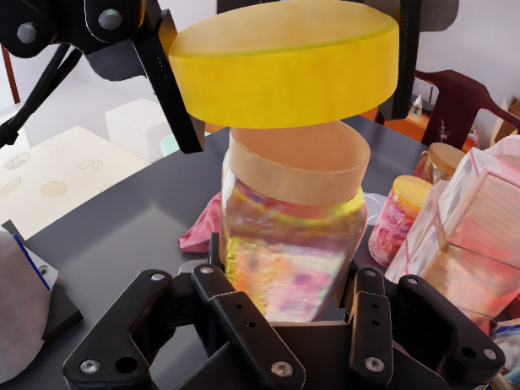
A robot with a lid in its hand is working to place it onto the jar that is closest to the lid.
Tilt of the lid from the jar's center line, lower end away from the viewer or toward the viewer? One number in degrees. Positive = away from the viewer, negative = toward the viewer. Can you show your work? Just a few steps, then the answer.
Lower end at (286, 72)
10 mm back along its center line: (281, 38)
If it were straight, that would be at (291, 37)
The difference has a component of 0.8 px toward the viewer
At about 0.58 px/mm, that's 0.8 / 0.58 = 1.4 mm
Its tail end leans asin(1.4 / 10) = 8° that way, so its lower end points away from the viewer
So: +8
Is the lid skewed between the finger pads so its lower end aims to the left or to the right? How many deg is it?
0°
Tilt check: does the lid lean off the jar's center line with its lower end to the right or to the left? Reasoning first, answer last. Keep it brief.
Lower end at (286, 72)
10 mm back along its center line: (281, 38)
If it were straight, that would be at (291, 37)
The difference has a component of 9.3 px to the left
At about 3.91 px/mm, that's 9.3 / 3.91 = 2.4 mm
Its tail end leans asin(2.4 / 10) = 14° that way, so its lower end points to the right
So: Right
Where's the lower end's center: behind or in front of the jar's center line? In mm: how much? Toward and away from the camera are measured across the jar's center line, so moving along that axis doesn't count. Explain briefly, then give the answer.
Lower end at (286, 72), jar at (301, 133)
Gap along the axis ≈ 28.9 mm
Pushed straight on, it lands at (274, 161)
Its miss has a component of 31.8 px toward the viewer
Scale that way ≈ 1.32 px/mm
Offset = 31.8 / 1.32 = 24.1 mm
So: 24.1 mm in front
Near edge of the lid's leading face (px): (277, 128)
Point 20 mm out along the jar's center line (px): (310, 83)
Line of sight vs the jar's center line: 65°
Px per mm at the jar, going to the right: 2.7
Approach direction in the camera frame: [-0.04, 0.69, 0.72]
